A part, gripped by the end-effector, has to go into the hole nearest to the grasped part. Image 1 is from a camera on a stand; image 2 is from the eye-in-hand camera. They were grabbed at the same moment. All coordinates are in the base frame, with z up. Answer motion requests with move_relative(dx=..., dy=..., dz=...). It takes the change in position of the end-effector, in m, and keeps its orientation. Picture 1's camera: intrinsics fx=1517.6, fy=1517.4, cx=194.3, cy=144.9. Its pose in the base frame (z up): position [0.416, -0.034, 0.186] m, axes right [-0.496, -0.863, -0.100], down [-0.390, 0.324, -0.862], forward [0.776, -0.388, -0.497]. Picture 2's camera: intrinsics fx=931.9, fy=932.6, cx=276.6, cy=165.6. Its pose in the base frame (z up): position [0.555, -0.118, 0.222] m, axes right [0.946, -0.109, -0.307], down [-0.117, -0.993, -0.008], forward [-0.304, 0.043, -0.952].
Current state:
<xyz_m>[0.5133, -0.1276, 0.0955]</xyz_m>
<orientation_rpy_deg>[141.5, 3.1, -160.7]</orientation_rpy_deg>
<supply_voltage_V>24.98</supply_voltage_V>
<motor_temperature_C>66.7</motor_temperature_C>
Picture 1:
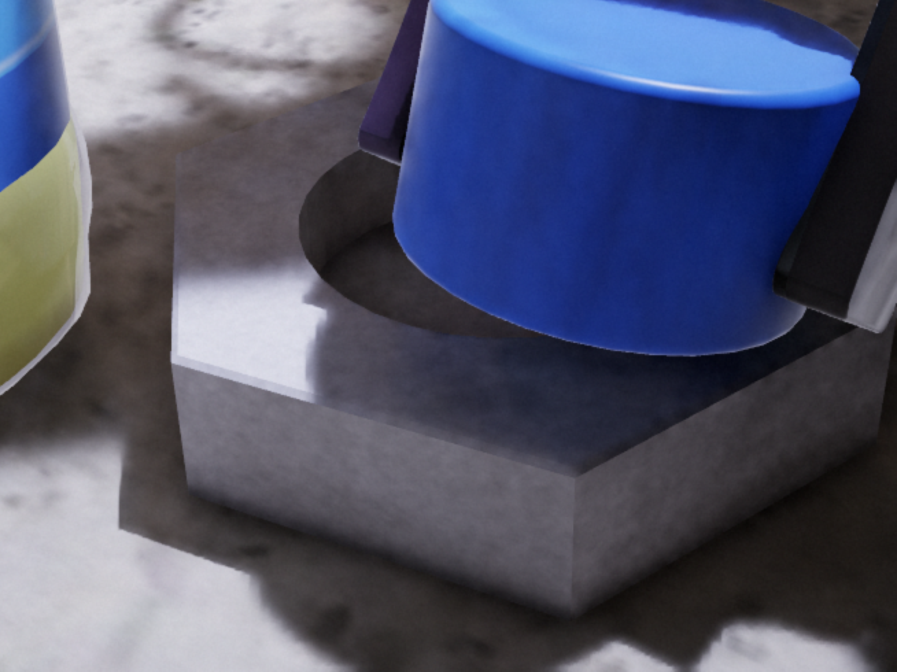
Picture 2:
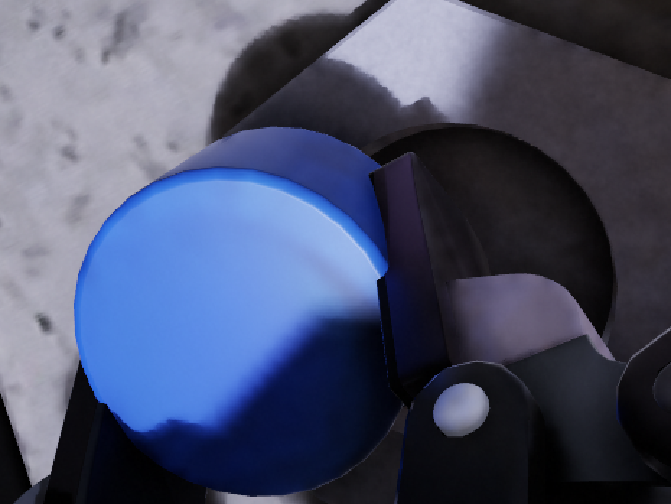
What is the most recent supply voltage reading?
24.98 V

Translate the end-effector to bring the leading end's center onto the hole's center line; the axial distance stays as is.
move_relative(dx=0.0213, dy=-0.0047, dz=0.0000)

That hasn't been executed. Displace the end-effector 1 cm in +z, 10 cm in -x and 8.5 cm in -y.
move_relative(dx=-0.1000, dy=-0.0850, dz=0.0100)
